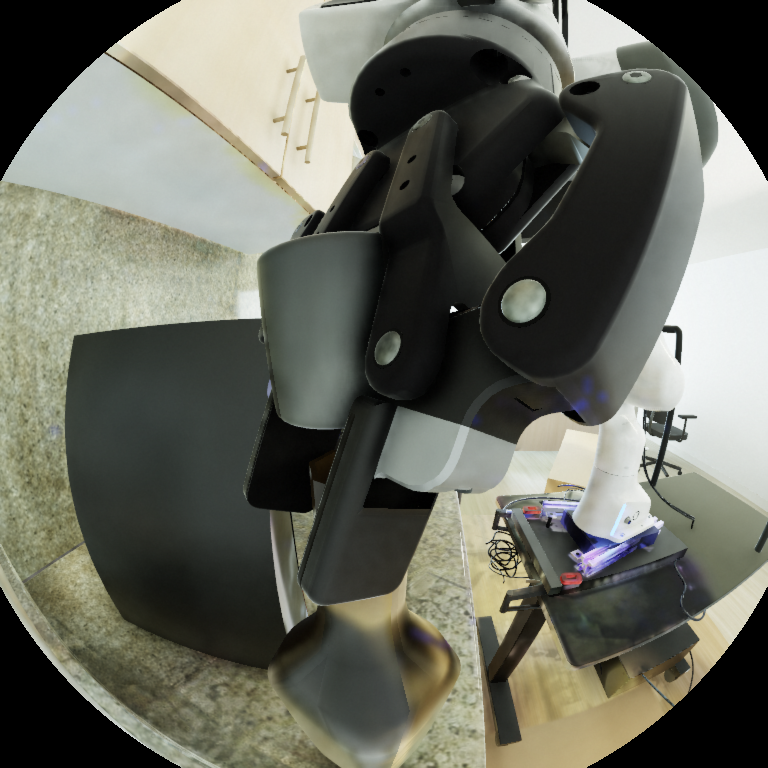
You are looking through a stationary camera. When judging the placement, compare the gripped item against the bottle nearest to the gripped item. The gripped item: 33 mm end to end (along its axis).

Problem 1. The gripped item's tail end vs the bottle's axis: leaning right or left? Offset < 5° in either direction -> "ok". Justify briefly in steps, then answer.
Leading end at [347, 404]
30 mm back along its center line: [332, 264]
If it were straight, that would be at [350, 265]
The difference has a component of 17.3 px left
At about 4.78 px/mm, that's 17.3 / 4.78 = 3.6 mm
Its tail end leans asin(3.6 / 30) = 7° that way, so its leading end points right
So: left
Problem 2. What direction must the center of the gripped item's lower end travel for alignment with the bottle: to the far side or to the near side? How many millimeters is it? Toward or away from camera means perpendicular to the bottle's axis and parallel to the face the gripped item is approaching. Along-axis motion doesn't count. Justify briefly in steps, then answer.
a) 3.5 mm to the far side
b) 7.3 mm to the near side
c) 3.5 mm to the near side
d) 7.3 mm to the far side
Leading end at [347, 404], bottle at [359, 466]
Gap along the axis ≈ 16.4 mm
Pushed straight on, it lands at [348, 472]
Its miss has a component of 6.4 px to the near side
Scale that way ≈ 1.81 px/mm
Offset = 6.4 / 1.81 = 3.5 mm
So: a
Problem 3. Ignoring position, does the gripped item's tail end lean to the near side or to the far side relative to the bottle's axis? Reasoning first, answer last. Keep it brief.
If it were straight, the gripped item would be seen about 77° from end-on
It's seen about 73° from end-on
Its tail end leans 77 - 73 = 4° to the near side, so its leading end points to the far side
So: near side
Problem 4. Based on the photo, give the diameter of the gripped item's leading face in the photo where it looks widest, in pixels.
142 px
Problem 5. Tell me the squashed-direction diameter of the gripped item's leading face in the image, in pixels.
43 px
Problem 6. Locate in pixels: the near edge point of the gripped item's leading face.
[346, 431]
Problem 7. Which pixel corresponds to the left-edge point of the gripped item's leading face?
[279, 411]
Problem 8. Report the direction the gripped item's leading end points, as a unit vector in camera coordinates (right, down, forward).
[0.09, 0.97, 0.24]
